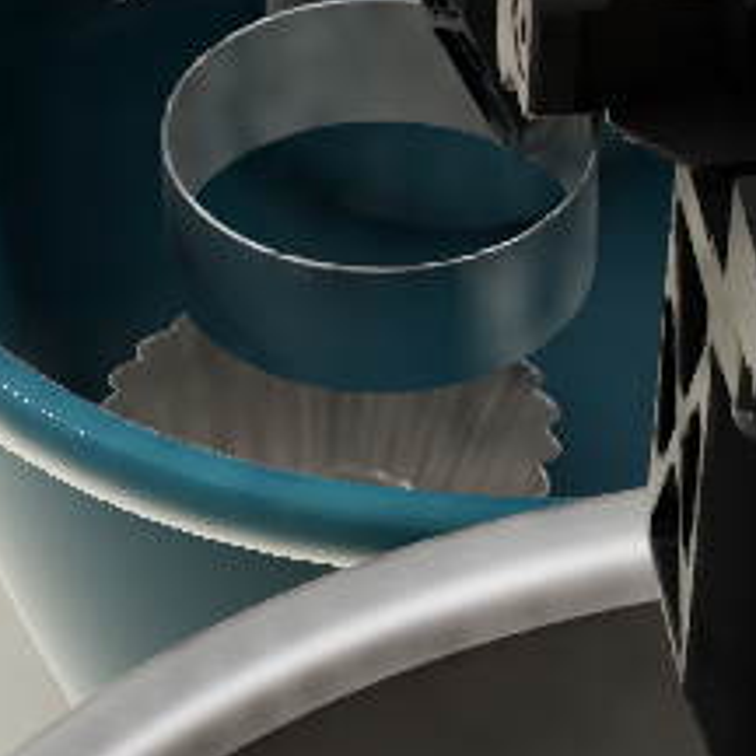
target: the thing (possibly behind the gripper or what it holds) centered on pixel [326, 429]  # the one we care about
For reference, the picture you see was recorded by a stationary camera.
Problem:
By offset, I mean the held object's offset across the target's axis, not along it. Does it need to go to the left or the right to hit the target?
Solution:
left

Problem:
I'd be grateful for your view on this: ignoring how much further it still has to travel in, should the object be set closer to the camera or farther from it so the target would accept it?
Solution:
farther

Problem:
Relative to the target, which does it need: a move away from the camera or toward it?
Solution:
away
